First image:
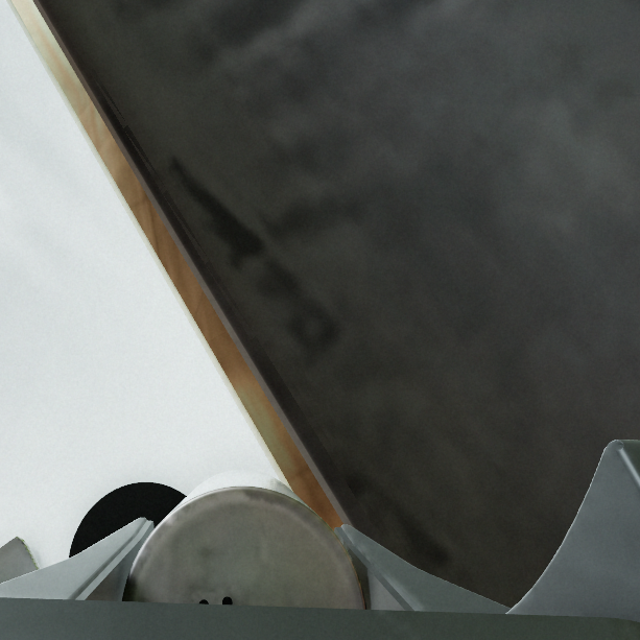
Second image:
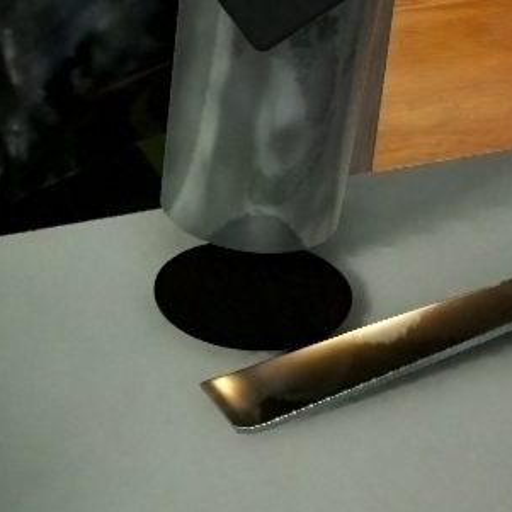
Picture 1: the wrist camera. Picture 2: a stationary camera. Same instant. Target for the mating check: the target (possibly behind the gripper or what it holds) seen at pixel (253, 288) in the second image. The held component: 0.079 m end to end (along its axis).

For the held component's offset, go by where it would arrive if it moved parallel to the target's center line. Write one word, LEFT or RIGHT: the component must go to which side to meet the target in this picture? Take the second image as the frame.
RIGHT
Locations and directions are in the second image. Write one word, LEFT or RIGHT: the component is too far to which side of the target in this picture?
LEFT
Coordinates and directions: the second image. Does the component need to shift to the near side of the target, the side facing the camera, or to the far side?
near
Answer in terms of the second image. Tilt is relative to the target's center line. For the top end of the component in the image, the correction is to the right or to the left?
left
